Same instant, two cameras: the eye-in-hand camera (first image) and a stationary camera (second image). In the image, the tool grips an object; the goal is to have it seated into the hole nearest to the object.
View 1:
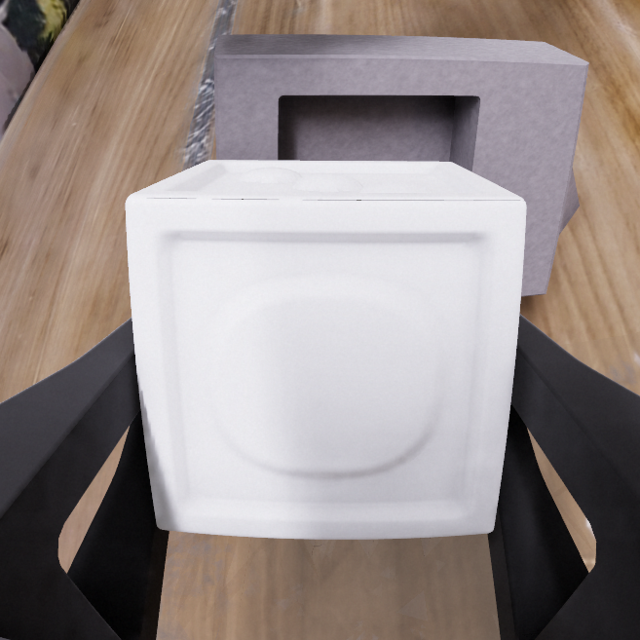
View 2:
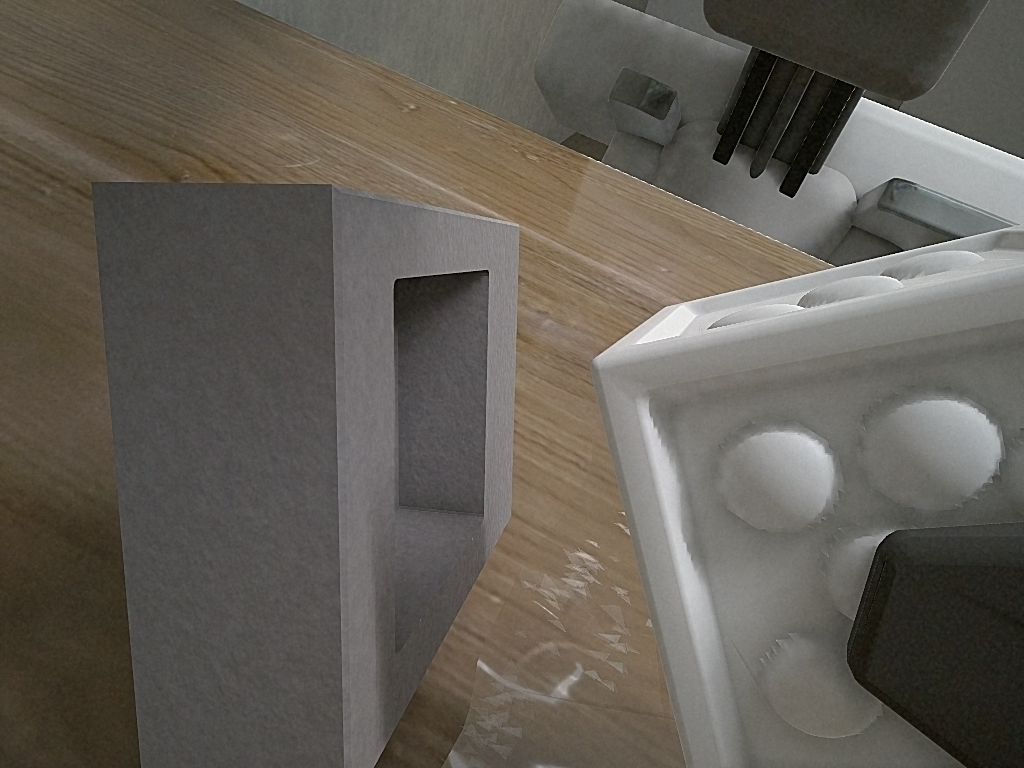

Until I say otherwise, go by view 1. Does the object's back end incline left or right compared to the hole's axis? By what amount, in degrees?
Left, 2°

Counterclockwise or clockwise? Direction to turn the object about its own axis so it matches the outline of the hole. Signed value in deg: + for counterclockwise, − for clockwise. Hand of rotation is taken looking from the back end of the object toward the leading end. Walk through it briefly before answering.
Across its leading end, its midline runs from (207, 281) to (450, 282)
Matched to the hole, that would run from (207, 279) to (449, 284)
So it's rolled about 1° counterclockwise
Answer: -1

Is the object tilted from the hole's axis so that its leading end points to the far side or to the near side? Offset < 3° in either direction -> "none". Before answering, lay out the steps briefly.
Leading end at (328, 283)
50 mm back along its center line: (324, 382)
If it were straight, that would be at (372, 456)
The difference has a component of 73.9 px to the near side
At about 4.7 px/mm, that's 73.9 / 4.7 = 15.7 mm
Its back end leans asin(15.7 / 50) = 18° that way, so its leading end points to the far side
Answer: Far side

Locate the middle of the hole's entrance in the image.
(377, 191)

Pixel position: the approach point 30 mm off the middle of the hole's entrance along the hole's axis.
(403, 245)

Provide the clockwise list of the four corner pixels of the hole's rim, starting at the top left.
(278, 95), (481, 95), (458, 271), (278, 280)

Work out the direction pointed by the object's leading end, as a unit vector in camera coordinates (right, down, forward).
[0.00, -0.10, 0.99]

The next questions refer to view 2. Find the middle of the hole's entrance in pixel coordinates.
(450, 430)

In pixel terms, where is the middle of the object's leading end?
(675, 513)

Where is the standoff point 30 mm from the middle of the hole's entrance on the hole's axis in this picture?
(624, 444)

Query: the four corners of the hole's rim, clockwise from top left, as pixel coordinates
(393, 279), (489, 269), (483, 520), (395, 658)

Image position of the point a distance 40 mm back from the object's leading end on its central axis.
(1013, 473)

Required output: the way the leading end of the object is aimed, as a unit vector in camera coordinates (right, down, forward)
[-0.91, 0.19, 0.38]

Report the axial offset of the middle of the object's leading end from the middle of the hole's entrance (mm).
38.0 mm

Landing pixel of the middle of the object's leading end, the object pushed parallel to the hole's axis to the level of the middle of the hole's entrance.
(415, 487)

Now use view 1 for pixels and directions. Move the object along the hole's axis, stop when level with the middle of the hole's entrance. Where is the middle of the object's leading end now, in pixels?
(310, 207)
